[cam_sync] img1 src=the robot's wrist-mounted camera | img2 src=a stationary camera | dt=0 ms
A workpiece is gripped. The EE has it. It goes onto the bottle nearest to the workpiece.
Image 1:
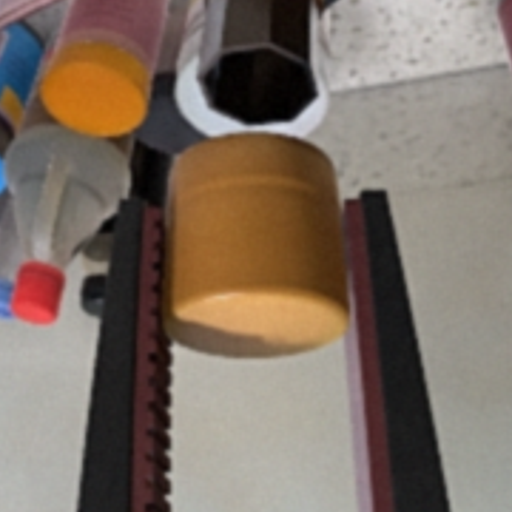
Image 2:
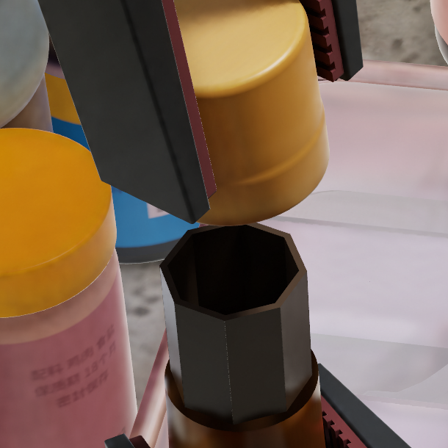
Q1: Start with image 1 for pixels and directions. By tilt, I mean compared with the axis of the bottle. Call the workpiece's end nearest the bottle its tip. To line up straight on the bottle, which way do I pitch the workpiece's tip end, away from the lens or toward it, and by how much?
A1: Away from the lens, 4°
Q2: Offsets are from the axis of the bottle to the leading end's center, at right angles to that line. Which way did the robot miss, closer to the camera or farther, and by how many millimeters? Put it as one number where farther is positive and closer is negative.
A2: -4.9 mm
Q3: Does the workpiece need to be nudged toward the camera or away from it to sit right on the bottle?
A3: Away from it
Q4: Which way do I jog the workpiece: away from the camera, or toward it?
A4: away
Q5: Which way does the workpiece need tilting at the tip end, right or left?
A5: Right
